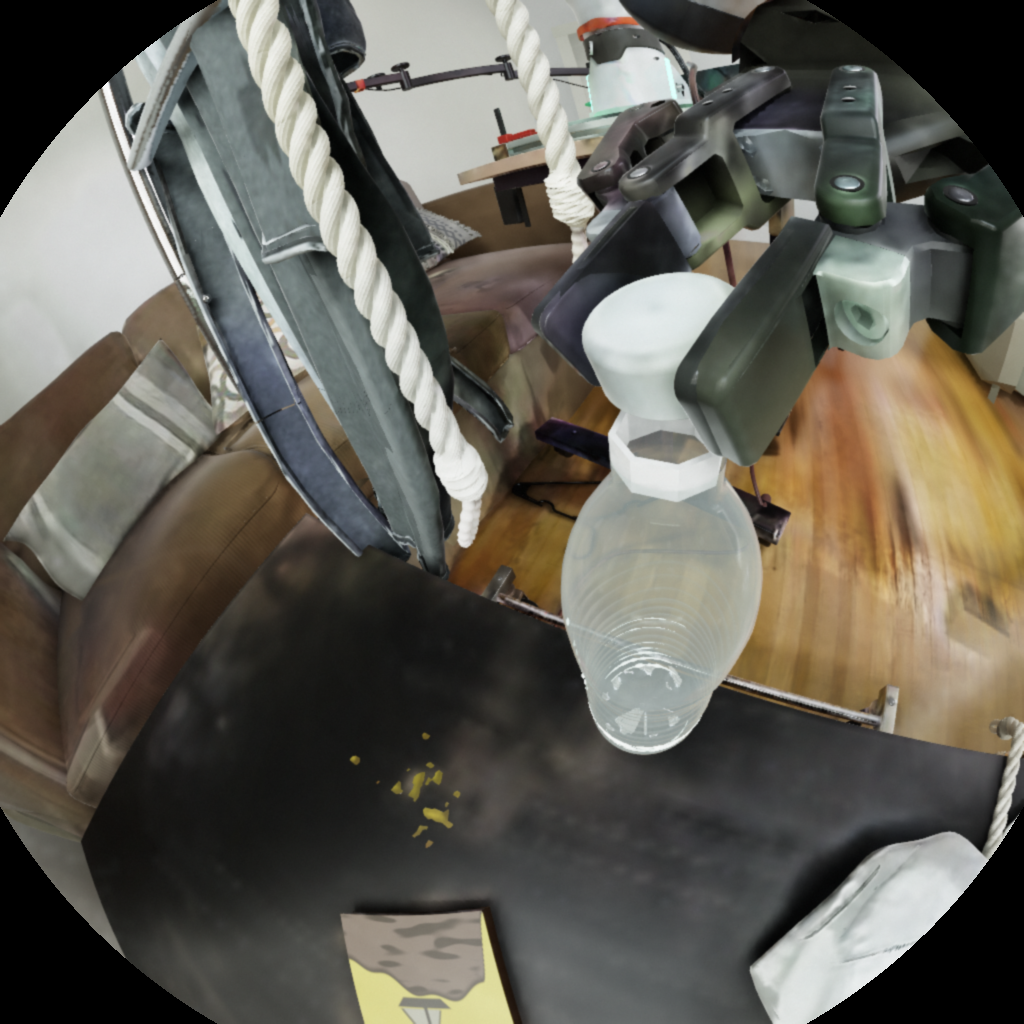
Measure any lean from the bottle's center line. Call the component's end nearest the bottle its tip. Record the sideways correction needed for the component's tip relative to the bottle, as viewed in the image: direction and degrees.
Left, 11°
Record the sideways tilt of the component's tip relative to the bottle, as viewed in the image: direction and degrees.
Right, 11°
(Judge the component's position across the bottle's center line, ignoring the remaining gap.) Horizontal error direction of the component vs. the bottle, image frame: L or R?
R
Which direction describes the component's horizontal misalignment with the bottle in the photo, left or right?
Right
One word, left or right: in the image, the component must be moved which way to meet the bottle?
left
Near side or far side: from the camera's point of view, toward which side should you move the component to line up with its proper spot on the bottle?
Near side
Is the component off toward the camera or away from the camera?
away from the camera
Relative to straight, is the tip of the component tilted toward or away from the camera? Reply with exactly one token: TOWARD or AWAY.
AWAY
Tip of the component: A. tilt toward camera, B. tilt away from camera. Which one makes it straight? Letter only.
A
